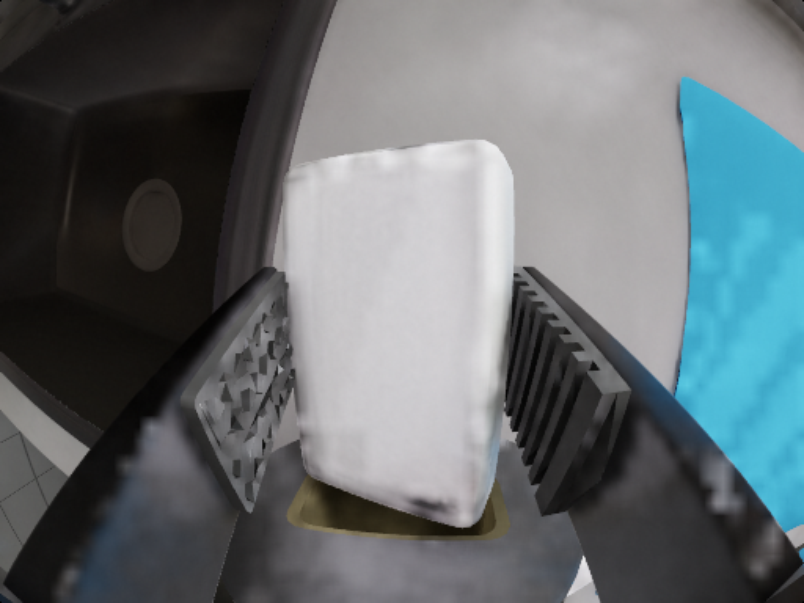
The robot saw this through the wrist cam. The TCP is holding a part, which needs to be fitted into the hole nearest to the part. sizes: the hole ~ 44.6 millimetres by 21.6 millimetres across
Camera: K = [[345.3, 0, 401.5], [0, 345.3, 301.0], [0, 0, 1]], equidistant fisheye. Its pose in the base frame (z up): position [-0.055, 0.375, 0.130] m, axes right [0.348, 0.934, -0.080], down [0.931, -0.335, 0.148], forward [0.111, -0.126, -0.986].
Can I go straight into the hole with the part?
No. Roll the part 20 deg anticlockwise, as seen from its rear end. Then push it straight in.
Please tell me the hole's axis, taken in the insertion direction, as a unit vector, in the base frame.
[0.94, -0.33, 0.00]
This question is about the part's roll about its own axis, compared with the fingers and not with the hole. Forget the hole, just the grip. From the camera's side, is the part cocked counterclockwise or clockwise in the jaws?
clockwise
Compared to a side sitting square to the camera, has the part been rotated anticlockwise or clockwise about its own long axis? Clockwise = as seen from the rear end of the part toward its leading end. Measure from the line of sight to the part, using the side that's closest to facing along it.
clockwise
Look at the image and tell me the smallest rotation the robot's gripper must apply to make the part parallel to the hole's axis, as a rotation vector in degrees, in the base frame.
[0, 0, 1]
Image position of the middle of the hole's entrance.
(398, 502)
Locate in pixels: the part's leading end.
(397, 487)
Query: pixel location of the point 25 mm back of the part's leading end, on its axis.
(396, 389)
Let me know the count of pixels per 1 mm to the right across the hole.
4.3
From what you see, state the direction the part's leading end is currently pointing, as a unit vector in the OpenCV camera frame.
[0.00, 0.99, 0.15]
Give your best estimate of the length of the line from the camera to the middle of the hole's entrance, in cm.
8.6 cm
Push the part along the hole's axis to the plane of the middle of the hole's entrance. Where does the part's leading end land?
(397, 504)
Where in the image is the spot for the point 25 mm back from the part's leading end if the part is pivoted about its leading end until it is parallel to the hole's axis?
(394, 389)
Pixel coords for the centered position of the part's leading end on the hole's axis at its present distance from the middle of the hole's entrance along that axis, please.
(397, 486)
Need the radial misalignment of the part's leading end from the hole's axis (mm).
0.6 mm
